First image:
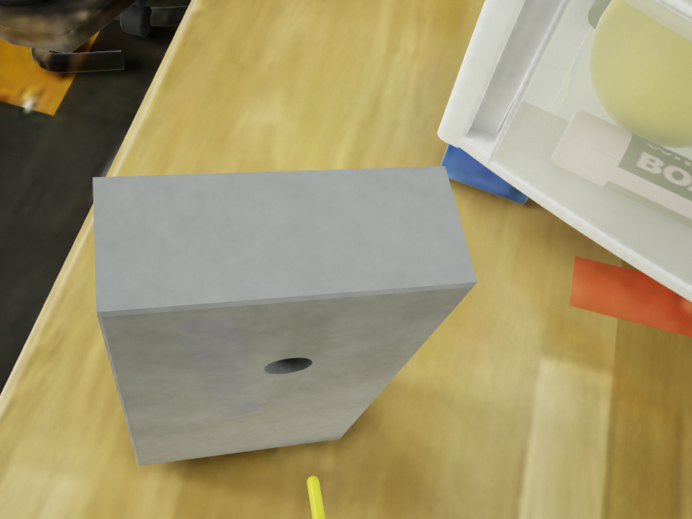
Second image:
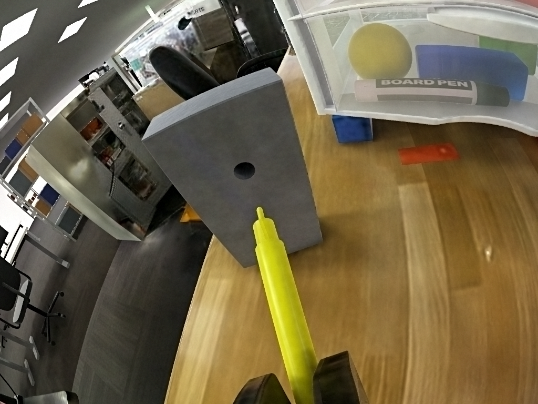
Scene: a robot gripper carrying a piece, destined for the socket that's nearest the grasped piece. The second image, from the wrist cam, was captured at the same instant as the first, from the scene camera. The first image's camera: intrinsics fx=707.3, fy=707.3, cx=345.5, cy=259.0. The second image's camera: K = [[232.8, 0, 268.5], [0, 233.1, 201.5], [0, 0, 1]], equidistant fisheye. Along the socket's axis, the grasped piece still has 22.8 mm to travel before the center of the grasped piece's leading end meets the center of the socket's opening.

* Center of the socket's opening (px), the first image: [288, 366]
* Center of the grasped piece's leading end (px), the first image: [311, 475]
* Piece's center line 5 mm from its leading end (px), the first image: [316, 500]
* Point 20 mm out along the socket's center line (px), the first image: [301, 459]
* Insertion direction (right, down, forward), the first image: [-0.17, -0.89, 0.42]
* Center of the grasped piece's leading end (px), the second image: [258, 207]
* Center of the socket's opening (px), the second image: [244, 171]
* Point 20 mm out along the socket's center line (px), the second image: [249, 199]
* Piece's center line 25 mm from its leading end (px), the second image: [271, 257]
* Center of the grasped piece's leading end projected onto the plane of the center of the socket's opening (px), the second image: [251, 175]
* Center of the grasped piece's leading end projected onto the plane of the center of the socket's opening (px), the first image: [296, 370]

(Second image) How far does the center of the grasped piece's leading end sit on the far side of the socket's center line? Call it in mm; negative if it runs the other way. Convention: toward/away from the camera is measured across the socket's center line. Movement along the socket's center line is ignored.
3.3

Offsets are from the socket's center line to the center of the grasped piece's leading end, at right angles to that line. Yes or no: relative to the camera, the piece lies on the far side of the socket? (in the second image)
Yes

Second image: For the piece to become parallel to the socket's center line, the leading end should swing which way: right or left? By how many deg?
1° right

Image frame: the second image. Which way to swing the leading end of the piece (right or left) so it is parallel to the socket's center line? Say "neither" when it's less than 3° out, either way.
neither

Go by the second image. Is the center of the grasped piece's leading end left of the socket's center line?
No

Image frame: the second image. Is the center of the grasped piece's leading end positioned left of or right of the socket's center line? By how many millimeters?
3.0 mm right
